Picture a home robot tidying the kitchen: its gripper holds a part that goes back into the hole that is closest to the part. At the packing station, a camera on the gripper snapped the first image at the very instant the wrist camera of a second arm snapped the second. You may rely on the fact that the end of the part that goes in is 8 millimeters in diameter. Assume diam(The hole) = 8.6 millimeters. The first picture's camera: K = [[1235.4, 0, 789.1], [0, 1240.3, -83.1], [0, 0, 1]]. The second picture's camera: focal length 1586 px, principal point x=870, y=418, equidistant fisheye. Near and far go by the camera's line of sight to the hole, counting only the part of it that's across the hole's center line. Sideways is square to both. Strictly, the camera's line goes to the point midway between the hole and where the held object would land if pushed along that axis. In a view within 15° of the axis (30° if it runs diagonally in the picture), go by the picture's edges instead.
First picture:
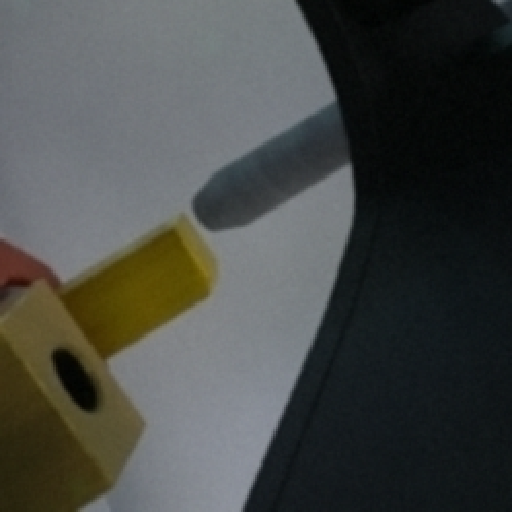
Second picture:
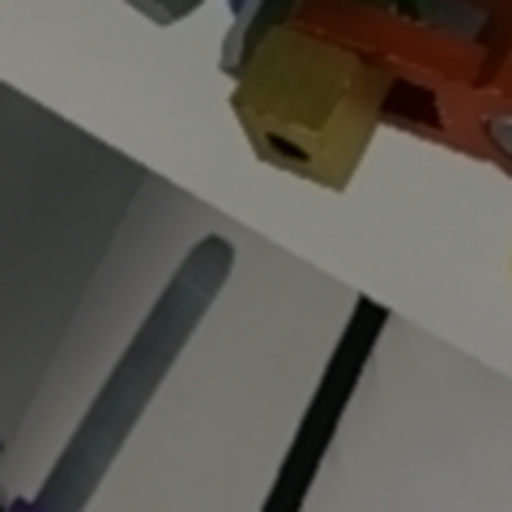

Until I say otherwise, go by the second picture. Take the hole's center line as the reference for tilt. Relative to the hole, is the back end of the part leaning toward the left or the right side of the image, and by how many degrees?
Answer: Toward the left side, 7 degrees
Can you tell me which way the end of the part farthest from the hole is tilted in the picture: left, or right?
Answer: Left
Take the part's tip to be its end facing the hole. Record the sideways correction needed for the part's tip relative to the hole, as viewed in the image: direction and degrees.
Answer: Left, 7°
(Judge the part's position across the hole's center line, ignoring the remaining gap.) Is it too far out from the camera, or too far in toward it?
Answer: Too far in toward the camera, 8.8 mm.
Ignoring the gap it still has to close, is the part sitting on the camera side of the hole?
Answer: Yes
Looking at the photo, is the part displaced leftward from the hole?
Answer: Yes
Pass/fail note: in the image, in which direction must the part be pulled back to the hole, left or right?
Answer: Right
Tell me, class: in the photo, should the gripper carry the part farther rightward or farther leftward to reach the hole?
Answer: It should carry it farther rightward.
